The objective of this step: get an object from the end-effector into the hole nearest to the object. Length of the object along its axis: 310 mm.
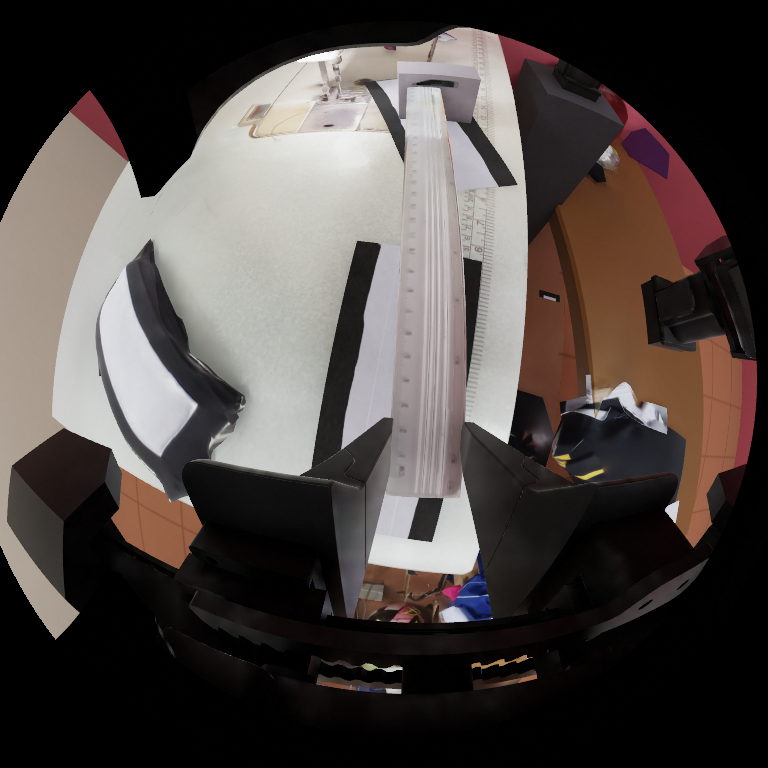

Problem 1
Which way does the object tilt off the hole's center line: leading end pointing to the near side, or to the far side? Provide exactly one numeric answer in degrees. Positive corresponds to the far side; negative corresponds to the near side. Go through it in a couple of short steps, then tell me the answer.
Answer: Leading end at (423, 87)
50 mm back along its center line: (425, 108)
If it were straight, that would be at (428, 114)
The difference has a component of 5.4 px to the near side
At about 0.94 px/mm, that's 5.4 / 0.94 = 5.7 mm
Its rear end leans asin(5.7 / 50) = 7° that way, so its leading end points to the far side
Answer: 7

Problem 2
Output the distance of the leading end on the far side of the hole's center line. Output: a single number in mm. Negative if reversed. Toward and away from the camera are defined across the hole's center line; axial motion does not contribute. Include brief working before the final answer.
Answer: Leading end at (423, 87), hole at (435, 82)
Gap along the axis ≈ 2.4 mm
Pushed straight in, it lands at (423, 86)
Its miss has a component of 2.6 px to the far side
Scale that way ≈ 0.84 px/mm
Offset = 2.6 / 0.84 = 3.1 mm
Answer: 3.1

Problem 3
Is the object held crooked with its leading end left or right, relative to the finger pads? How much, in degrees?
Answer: 0 degrees

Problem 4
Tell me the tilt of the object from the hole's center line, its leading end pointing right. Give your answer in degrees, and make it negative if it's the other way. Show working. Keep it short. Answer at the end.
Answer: Leading end at (423, 87)
50 mm back along its center line: (425, 108)
If it were straight, that would be at (428, 114)
The difference has a component of 1.4 px left
At about 1.28 px/mm, that's 1.4 / 1.28 = 1.1 mm
Its rear end leans asin(1.1 / 50) = 1° that way, so its leading end points right
Answer: 1

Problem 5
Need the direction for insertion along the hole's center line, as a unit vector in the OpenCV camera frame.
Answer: [0.01, -1.00, 0.04]

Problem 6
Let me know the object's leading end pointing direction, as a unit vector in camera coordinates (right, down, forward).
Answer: [0.06, -0.99, 0.15]

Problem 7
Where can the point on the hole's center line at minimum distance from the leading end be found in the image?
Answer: (435, 83)
